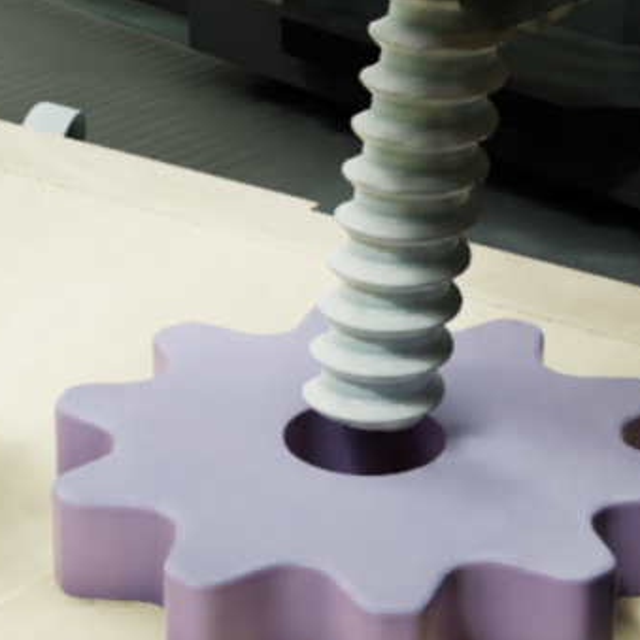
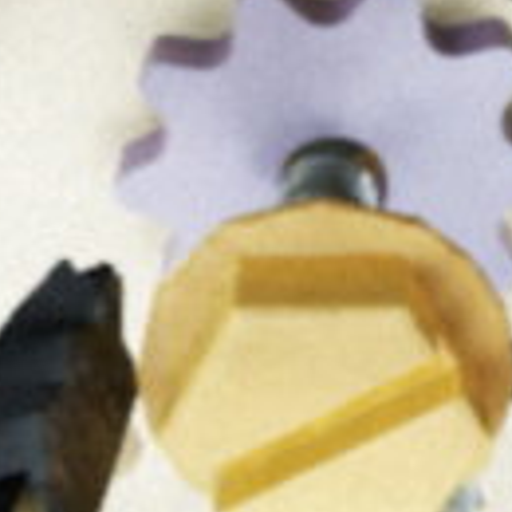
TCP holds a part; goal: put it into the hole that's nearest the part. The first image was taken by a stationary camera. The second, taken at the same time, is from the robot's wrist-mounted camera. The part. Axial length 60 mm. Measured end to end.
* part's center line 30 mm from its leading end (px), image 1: (429, 70)
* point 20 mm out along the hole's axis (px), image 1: (365, 212)
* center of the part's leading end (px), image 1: (364, 408)
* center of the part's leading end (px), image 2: (330, 195)
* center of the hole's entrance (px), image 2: (332, 186)
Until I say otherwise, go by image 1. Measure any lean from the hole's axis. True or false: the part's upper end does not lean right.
false
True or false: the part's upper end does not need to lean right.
true
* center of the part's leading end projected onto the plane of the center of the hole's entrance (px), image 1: (364, 434)
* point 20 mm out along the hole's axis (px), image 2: (334, 276)
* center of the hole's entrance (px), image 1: (364, 435)
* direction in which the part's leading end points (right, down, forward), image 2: [0.14, -0.37, 0.92]
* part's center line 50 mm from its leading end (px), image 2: (327, 391)
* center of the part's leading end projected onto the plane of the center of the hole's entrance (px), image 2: (330, 186)
